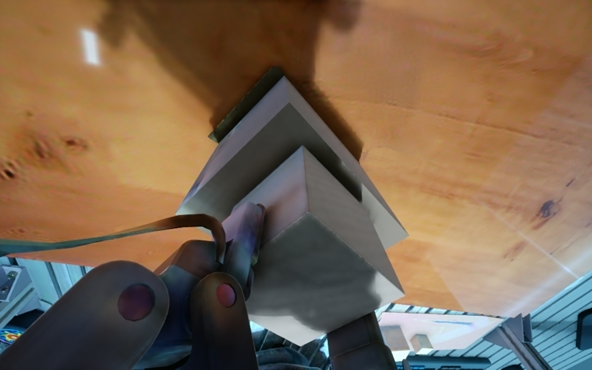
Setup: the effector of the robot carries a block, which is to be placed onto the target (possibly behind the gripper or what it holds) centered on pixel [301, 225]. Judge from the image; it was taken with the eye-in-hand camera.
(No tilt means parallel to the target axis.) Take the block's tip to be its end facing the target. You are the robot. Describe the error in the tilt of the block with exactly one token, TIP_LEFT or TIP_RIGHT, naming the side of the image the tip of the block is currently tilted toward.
TIP_RIGHT
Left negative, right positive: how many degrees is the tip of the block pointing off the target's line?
3°
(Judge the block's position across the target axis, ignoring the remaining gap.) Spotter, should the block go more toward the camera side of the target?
No
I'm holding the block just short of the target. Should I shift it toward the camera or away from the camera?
I should shift it away from the camera.
